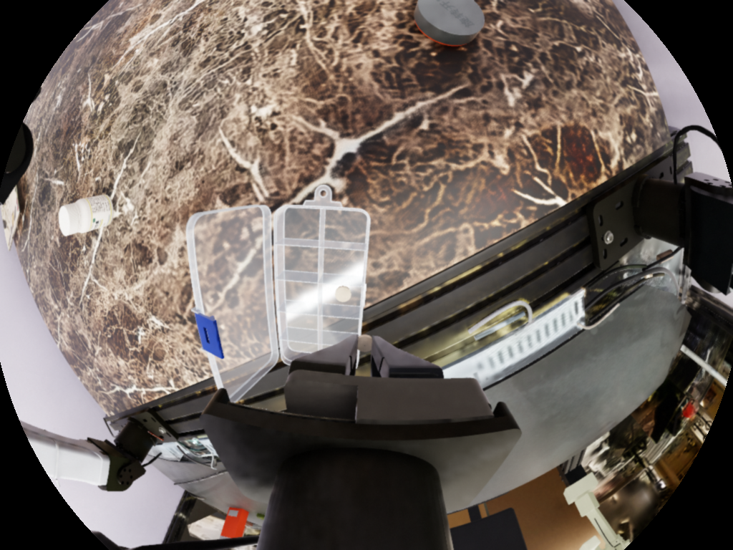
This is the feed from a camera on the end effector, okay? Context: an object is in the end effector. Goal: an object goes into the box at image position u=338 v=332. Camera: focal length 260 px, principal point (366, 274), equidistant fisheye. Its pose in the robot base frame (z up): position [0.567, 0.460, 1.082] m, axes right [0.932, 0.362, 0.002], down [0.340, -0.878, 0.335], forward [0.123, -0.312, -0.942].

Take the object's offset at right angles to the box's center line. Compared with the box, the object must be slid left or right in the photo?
Left

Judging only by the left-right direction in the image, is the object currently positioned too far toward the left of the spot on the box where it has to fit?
No

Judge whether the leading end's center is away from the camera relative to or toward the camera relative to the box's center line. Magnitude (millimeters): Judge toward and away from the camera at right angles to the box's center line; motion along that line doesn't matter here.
8 mm toward

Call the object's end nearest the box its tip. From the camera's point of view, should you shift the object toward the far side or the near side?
The far side

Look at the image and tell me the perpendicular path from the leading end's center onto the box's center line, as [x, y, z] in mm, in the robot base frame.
[-15.6, -12.3, 0.0]

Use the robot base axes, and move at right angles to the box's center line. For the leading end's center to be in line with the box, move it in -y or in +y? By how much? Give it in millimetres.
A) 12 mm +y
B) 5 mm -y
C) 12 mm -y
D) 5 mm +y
C

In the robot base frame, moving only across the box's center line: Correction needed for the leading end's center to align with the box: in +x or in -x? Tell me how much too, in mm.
16 mm -x

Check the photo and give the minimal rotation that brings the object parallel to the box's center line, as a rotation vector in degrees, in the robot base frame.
[1, 0, 0]

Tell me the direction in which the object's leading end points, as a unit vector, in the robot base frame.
[0.00, -0.01, -1.00]

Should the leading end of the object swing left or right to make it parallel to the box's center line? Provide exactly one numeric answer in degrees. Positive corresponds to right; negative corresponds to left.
0
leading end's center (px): (364, 341)
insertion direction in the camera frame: [0.00, -0.34, 0.94]
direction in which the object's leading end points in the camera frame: [0.00, -0.33, 0.95]
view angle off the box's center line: 33°
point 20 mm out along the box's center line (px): (336, 347)
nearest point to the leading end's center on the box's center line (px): (336, 348)
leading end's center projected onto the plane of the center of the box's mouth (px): (364, 325)
